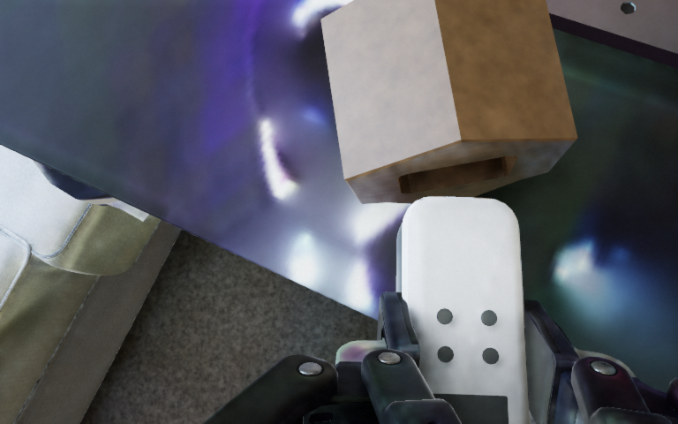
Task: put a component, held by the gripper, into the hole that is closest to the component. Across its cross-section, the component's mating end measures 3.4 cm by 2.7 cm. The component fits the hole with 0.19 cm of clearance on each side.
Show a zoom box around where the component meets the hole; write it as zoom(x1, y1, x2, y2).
zoom(240, 24, 640, 424)
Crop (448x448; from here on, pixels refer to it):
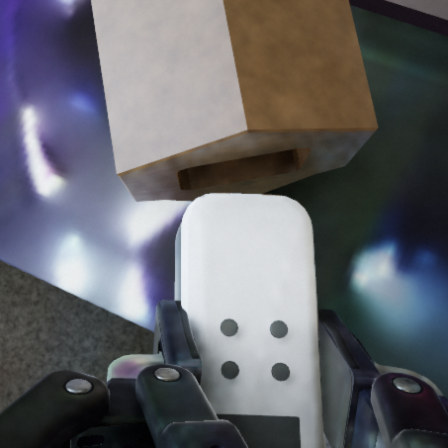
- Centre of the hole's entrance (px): (241, 170)
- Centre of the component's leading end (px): (239, 204)
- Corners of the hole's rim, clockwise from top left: (175, 170), (313, 145), (299, 171), (181, 191)
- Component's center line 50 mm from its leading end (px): (244, 390)
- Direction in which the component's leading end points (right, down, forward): [0.03, -0.96, 0.29]
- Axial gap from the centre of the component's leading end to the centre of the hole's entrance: 11.8 mm
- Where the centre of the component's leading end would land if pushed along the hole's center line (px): (231, 164)
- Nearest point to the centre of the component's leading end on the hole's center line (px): (248, 209)

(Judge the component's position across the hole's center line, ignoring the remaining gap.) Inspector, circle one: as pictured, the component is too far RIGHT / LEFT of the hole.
Left

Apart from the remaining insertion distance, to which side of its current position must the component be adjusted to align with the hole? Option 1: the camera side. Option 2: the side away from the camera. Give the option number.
2

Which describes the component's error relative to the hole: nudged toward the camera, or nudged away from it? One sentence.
It's nudged toward the camera.

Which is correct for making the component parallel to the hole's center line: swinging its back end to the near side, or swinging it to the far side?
Far side

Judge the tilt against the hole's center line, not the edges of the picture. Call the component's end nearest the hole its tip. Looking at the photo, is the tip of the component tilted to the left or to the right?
To the right.

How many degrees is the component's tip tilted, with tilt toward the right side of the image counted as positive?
8°

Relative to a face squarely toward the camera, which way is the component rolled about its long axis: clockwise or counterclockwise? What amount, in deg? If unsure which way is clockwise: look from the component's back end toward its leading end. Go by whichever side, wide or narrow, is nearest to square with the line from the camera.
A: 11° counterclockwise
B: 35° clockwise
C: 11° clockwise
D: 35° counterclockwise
C

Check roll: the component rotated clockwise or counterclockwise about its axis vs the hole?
Clockwise
